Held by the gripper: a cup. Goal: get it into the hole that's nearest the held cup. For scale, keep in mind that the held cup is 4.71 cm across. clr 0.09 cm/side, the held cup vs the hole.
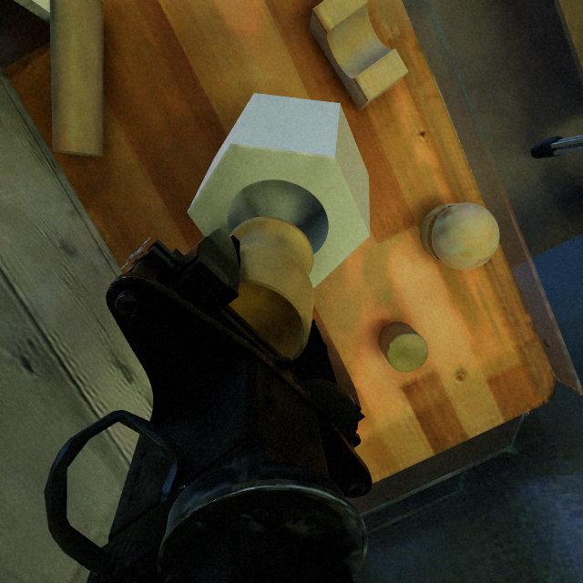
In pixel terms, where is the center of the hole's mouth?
[277, 225]
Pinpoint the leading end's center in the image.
[269, 256]
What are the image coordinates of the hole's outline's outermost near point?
[288, 181]
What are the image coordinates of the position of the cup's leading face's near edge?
[278, 217]
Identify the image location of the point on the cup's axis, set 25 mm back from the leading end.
[261, 285]
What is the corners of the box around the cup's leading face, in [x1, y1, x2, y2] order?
[225, 215, 313, 293]
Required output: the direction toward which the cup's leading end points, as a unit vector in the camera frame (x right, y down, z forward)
[0.10, -0.56, 0.82]
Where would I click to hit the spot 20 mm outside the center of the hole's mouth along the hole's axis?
[271, 251]
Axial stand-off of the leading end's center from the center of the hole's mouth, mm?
11 mm
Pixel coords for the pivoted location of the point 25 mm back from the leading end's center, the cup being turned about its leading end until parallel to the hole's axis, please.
[260, 292]
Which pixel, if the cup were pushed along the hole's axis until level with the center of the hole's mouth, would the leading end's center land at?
[272, 243]
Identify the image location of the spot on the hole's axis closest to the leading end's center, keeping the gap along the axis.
[274, 238]
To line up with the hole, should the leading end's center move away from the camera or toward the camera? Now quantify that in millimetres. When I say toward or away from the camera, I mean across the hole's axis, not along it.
Toward, 12 mm
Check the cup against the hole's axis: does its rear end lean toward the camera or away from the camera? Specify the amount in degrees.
Toward, 10°
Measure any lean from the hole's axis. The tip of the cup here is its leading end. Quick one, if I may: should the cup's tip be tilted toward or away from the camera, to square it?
Toward
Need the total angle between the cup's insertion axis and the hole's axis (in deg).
10°
